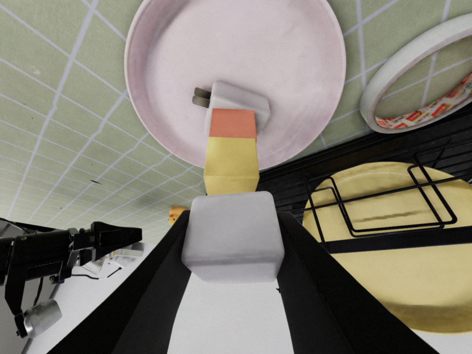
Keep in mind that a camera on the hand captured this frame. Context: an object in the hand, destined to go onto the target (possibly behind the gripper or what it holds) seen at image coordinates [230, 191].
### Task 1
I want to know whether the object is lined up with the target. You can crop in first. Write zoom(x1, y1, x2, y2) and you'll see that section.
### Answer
zoom(80, 64, 370, 354)
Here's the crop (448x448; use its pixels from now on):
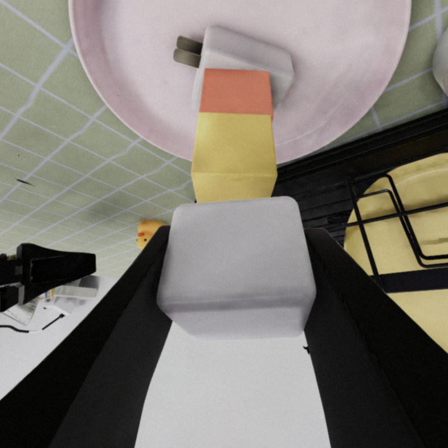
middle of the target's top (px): (233, 196)
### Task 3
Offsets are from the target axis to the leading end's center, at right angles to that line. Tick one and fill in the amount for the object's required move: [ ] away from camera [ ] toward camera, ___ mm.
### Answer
Away from camera, 22.3 mm
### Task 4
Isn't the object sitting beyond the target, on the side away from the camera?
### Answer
No
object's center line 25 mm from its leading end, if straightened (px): (240, 321)
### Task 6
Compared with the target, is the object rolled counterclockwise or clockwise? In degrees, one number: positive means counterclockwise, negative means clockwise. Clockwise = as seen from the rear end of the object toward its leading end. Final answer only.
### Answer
9
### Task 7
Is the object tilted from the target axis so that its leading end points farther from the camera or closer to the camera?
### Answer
farther
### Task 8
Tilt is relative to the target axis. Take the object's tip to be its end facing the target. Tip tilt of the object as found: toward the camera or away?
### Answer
As found, the tip is tilted 11° away from the camera.
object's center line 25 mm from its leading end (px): (241, 318)
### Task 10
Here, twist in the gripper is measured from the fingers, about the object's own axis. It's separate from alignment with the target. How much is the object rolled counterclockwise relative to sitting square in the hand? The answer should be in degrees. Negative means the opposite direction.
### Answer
8
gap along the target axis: 23.7 mm
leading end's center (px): (240, 229)
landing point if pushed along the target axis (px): (240, 167)
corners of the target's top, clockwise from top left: (189, 174), (278, 176), (266, 212), (198, 211)
